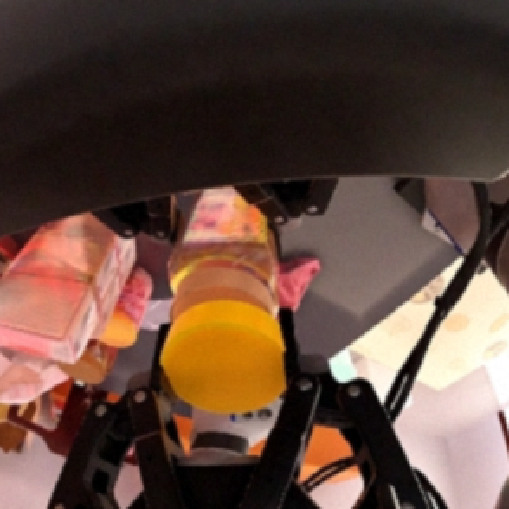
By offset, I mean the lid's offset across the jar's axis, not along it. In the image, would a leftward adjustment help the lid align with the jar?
Yes
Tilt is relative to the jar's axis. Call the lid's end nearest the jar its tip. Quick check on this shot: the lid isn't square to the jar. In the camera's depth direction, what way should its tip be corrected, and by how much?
Toward the camera, 13°
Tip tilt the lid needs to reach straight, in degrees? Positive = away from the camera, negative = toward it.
-13°
